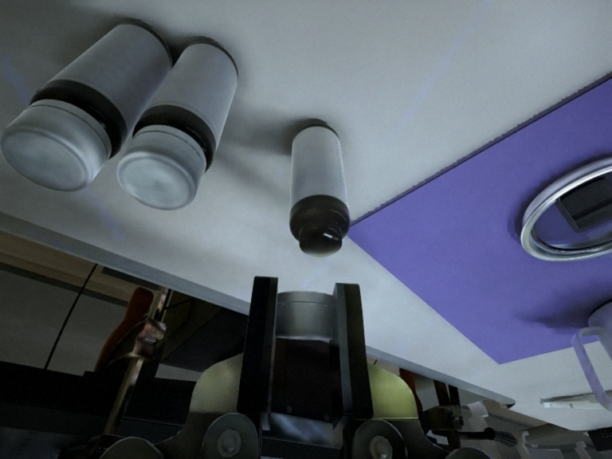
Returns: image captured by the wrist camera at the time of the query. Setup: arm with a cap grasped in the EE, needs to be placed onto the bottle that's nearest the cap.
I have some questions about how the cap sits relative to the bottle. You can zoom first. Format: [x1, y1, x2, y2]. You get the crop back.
[210, 190, 400, 380]
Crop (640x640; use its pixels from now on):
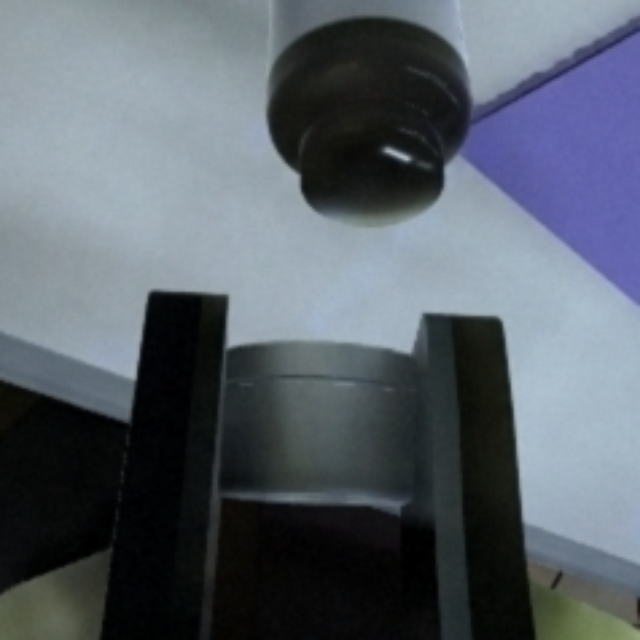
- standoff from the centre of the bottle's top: 19.4 mm
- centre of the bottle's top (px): (372, 183)
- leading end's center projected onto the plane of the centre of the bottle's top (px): (320, 211)
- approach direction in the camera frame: [-0.01, -0.74, 0.67]

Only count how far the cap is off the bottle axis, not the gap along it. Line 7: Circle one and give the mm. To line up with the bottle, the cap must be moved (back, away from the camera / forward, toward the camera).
Forward, toward the camera, 4.8 mm
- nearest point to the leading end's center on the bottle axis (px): (379, 334)
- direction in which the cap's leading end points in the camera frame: [0.04, -0.93, 0.37]
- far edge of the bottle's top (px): (372, 227)
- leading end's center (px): (321, 360)

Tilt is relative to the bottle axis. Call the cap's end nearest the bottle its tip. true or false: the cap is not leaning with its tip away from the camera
true

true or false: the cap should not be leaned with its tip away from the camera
false
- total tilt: 21°
